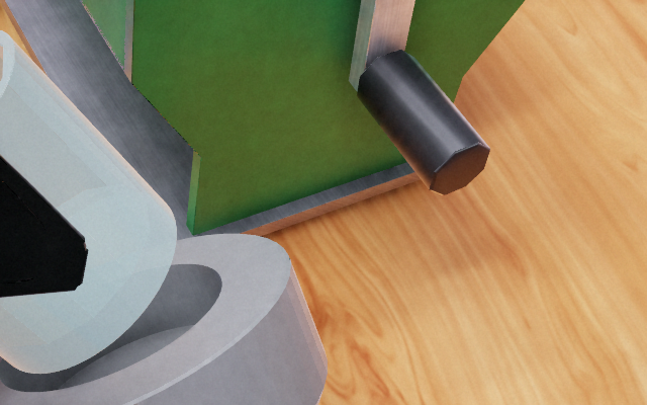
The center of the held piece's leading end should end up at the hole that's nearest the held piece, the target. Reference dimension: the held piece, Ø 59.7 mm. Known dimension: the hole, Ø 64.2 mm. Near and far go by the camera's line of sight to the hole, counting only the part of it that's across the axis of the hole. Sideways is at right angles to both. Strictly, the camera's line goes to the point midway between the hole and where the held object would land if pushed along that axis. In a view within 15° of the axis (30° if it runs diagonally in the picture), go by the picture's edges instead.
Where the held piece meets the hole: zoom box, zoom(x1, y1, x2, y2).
zoom(0, 35, 370, 405)
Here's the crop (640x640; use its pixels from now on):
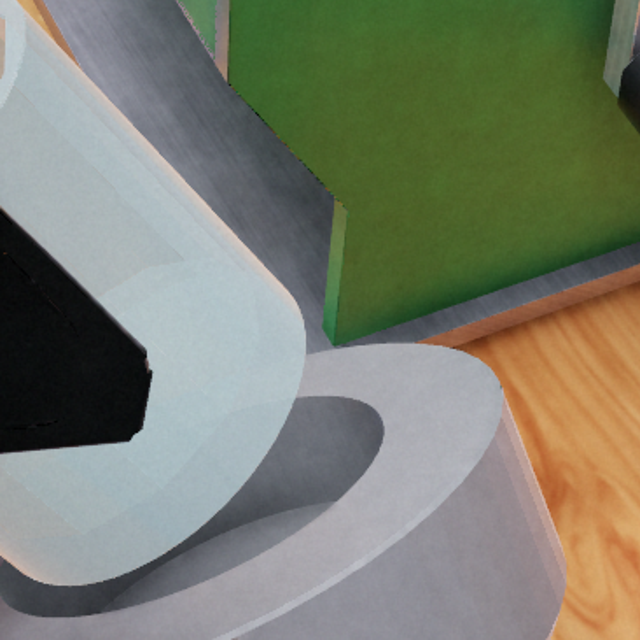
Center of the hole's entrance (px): (192, 497)
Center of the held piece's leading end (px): (148, 420)
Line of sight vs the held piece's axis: 56°
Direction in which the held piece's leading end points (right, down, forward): [0.48, 0.61, 0.63]
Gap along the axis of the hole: 0.013 m
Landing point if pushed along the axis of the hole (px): (179, 489)
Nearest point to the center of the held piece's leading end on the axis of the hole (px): (160, 427)

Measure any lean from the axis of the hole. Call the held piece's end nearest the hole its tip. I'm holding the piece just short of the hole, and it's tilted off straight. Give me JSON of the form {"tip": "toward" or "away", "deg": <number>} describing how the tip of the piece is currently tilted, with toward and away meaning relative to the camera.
{"tip": "away", "deg": 18}

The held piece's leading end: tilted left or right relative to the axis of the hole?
Right

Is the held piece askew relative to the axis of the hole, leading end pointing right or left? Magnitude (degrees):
19° right

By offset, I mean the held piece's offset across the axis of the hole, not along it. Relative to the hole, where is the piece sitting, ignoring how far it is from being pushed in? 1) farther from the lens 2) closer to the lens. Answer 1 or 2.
1

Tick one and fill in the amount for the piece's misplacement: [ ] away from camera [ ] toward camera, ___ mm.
Away from camera, 6 mm
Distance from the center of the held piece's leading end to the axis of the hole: 0.006 m
